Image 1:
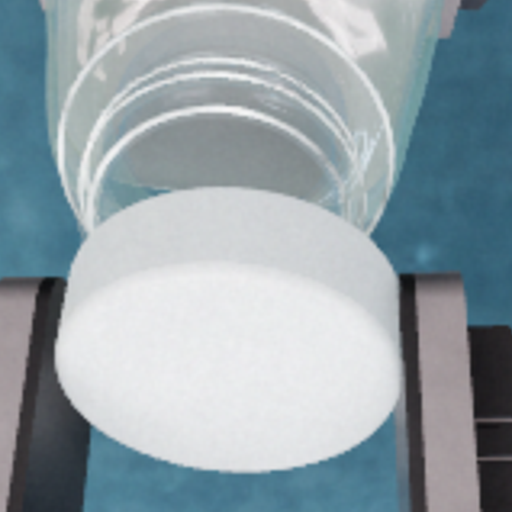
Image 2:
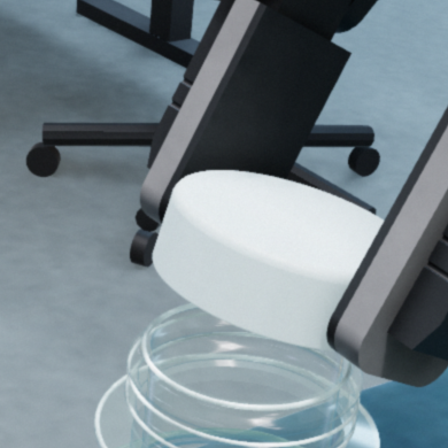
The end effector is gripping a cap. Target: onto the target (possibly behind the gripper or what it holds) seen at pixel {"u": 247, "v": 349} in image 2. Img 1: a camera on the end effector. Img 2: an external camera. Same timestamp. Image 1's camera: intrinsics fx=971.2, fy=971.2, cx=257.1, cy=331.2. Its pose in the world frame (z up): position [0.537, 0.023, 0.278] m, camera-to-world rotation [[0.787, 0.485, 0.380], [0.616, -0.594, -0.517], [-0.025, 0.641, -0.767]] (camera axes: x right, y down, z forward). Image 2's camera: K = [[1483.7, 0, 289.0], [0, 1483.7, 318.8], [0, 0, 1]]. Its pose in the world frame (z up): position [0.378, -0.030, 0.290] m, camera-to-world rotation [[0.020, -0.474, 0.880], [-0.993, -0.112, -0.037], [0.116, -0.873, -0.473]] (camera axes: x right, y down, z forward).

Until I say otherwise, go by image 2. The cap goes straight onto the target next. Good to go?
No. Swing the cap's rear end 10° left and 6° towards the camera, pivoting on its leading end. Move the cap 3.3 mm left and 5.4 mm towards the camera. Then guide it straight on.
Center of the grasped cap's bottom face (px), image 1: (234, 307)
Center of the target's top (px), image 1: (219, 228)
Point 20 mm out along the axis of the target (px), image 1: (208, 334)
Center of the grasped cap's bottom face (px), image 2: (277, 290)
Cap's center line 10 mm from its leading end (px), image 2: (296, 230)
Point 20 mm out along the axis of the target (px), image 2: (262, 229)
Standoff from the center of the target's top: 7.8 mm
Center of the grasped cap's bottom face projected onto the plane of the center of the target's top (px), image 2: (271, 334)
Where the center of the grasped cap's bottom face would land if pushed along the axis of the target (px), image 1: (237, 268)
